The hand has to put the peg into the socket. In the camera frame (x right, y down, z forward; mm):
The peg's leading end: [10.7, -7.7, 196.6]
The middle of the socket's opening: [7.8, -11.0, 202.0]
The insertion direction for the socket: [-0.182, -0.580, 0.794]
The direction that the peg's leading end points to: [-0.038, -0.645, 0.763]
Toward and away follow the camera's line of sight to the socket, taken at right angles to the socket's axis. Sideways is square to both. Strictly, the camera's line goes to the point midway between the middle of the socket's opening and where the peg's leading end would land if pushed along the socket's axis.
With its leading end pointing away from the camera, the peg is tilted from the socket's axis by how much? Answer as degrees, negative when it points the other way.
-1
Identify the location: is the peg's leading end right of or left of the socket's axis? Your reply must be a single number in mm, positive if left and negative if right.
-2
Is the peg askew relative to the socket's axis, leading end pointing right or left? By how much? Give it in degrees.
Right, 9°
